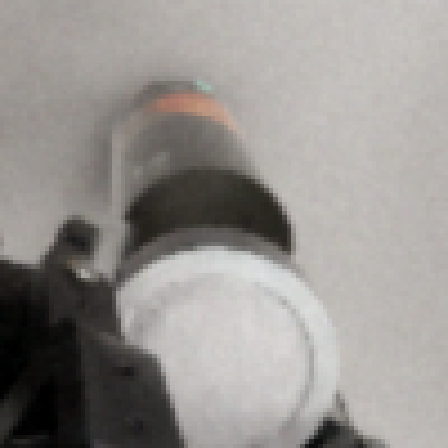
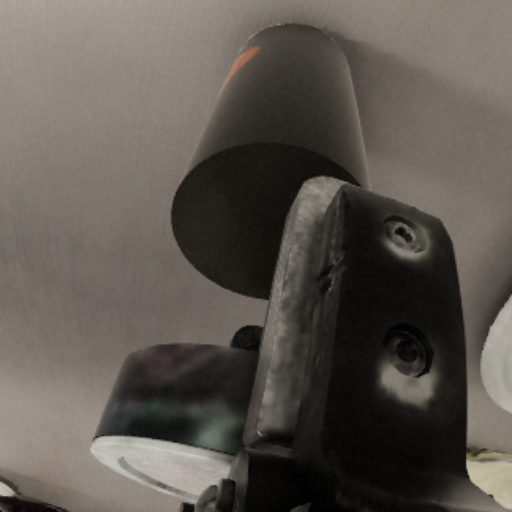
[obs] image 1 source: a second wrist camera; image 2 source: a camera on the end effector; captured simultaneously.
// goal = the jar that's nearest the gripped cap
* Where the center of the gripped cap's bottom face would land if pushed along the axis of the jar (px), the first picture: (189, 249)
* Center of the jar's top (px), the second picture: (272, 233)
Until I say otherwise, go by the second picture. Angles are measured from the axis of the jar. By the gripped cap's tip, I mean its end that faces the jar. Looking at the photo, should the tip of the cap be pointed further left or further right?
It should be pointed further left.
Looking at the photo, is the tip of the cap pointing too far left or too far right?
It's pointing too far right.
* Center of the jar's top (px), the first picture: (204, 253)
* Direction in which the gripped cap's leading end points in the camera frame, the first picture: [0.01, -0.22, 0.97]
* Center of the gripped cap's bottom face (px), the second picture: (248, 413)
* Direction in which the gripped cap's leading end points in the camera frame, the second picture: [0.23, -0.84, 0.48]
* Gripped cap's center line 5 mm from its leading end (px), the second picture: (240, 444)
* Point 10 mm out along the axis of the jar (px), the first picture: (209, 273)
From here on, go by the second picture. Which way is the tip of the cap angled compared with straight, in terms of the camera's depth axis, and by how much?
Toward the camera, 6°
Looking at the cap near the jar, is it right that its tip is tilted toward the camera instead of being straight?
Yes
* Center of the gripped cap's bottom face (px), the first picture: (208, 337)
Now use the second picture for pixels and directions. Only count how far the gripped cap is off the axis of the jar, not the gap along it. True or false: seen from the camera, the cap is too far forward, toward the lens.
False
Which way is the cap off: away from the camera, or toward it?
away
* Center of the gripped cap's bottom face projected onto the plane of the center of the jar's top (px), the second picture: (271, 246)
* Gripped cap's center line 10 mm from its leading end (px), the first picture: (212, 362)
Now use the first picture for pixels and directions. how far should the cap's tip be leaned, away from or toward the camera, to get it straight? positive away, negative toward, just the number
-8°
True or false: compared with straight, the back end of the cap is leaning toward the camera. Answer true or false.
true
